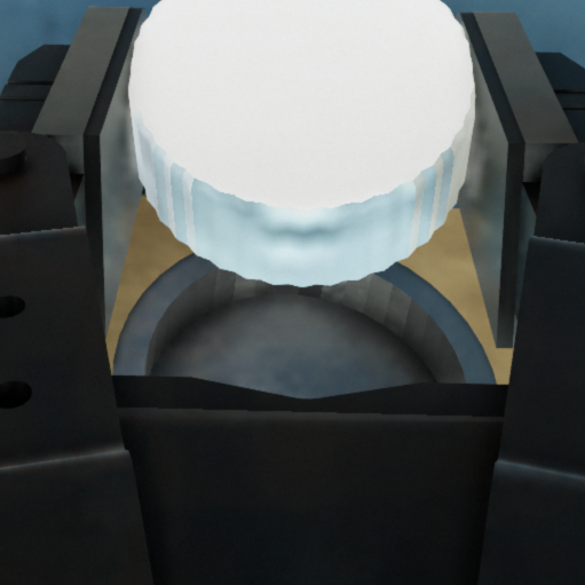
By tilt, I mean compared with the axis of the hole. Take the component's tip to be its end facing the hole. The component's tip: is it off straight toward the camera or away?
Away, by 12°.
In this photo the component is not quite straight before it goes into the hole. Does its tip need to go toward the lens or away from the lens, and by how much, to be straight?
Toward the lens, 12°
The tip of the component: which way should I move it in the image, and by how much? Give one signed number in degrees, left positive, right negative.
5°
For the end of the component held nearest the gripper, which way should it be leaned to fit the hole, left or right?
right
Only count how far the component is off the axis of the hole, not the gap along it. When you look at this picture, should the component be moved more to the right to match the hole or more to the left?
right
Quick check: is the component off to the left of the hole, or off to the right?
It's off to the left.
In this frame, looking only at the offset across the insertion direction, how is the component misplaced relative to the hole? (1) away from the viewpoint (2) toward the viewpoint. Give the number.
1
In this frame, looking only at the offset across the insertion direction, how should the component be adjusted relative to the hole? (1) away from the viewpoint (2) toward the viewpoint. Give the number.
2
